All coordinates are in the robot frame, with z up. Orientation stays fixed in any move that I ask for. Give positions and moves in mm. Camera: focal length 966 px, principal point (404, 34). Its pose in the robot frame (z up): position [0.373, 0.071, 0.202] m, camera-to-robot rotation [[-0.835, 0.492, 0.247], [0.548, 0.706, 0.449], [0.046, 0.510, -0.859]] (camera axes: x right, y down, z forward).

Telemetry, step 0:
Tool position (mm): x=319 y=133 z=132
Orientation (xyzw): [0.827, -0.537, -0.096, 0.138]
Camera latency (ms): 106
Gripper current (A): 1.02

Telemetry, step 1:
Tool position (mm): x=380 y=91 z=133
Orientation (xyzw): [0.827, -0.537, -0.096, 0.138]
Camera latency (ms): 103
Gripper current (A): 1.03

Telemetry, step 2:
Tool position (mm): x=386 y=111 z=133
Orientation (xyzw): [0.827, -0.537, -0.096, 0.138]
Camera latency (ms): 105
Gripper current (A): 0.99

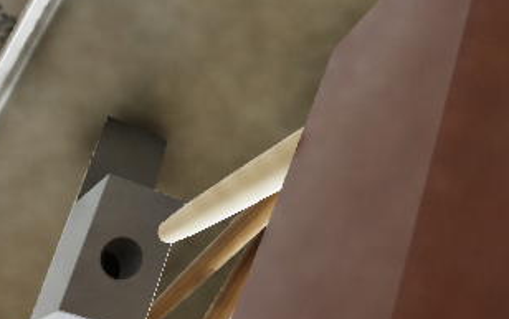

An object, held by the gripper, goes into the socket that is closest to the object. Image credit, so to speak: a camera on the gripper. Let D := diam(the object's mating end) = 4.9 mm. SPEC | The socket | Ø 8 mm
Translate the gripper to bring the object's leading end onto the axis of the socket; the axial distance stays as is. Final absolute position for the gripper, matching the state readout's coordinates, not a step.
x=388 y=110 z=135
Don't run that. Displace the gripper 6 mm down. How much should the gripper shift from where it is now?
x=0 y=0 z=-6
